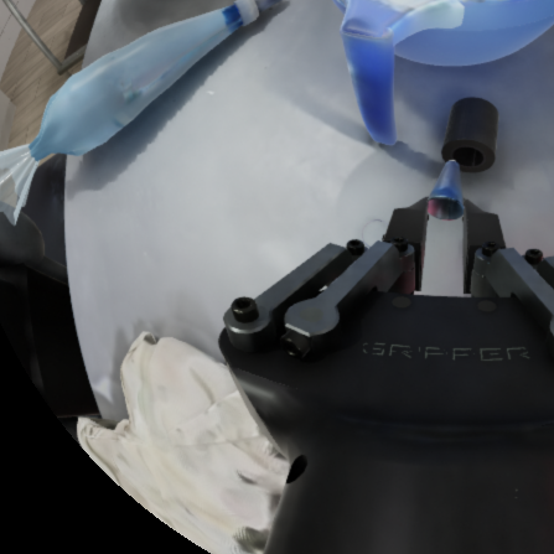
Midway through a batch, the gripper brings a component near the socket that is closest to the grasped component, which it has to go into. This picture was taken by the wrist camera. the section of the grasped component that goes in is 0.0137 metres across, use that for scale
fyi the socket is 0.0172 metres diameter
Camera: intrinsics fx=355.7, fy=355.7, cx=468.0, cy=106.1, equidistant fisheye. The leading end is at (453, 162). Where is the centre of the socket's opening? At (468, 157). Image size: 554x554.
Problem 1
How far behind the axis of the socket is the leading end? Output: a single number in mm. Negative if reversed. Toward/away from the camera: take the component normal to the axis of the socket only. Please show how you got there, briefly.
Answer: Leading end at (453, 162), socket at (468, 157)
Gap along the axis ≈ 10.5 mm
Pushed straight in, it lands at (455, 147)
Its miss has a component of 7.9 px toward the viewer
Scale that way ≈ 1.14 px/mm
Offset = 7.9 / 1.14 = 6.9 mm
=> -6.9
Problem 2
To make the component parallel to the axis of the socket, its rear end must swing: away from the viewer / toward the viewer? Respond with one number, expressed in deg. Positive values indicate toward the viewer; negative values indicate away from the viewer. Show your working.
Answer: Leading end at (453, 162)
30 mm back along its center line: (444, 207)
If it were straight, that would be at (443, 212)
The difference has a component of 4.1 px toward the viewer
At about 1.02 px/mm, that's 4.1 / 1.02 = 4.0 mm
Its rear end leans asin(4.0 / 30) = 8° that way, so its leading end points away from the viewer
=> -8
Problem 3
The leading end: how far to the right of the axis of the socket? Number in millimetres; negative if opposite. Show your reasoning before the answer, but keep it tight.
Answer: Leading end at (453, 162), socket at (468, 157)
Gap along the axis ≈ 10.5 mm
Pushed straight in, it lands at (455, 147)
Its miss has a component of 13.7 px to the left
Scale that way ≈ 1.83 px/mm
Offset = 13.7 / 1.83 = 7.5 mm
=> -7.5
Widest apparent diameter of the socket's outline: 31 px
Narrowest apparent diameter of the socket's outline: 19 px
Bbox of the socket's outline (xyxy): [452, 147, 483, 166]
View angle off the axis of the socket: 52°
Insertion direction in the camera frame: [0.12, -0.69, 0.72]
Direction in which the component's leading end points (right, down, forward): [0.10, -0.59, 0.80]
